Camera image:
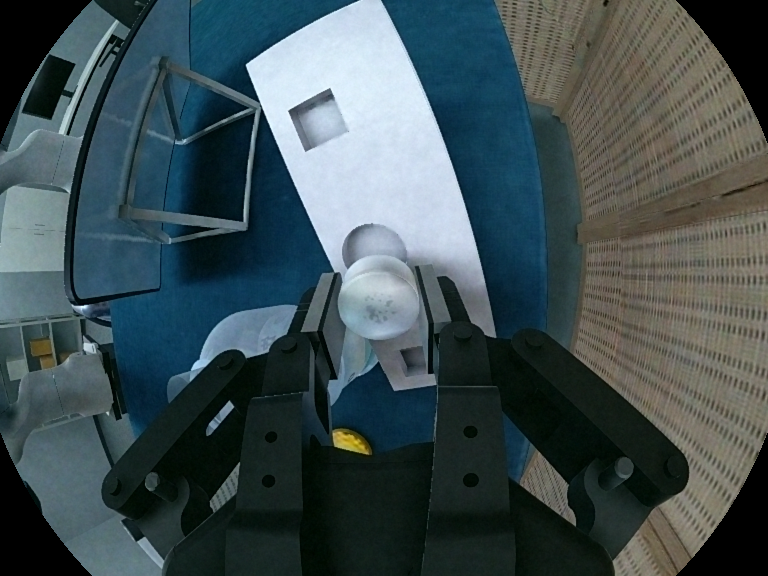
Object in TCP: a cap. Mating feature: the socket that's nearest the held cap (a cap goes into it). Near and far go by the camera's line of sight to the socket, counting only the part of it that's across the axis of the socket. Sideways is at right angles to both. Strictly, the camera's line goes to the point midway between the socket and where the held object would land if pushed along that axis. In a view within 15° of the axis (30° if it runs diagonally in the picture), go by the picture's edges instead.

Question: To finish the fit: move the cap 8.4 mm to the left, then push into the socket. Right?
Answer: No. Tilt the cap's rear end 9° to the left and 4° away from the viewer, pivoting on its leading end. Then make that move, and push it straight in.
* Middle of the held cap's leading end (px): x=379, y=288
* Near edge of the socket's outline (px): x=387, y=226
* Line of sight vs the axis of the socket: 25°
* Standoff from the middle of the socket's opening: 25.7 mm
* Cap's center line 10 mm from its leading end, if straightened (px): x=374, y=301
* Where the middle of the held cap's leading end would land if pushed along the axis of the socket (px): x=389, y=263
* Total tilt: 10°
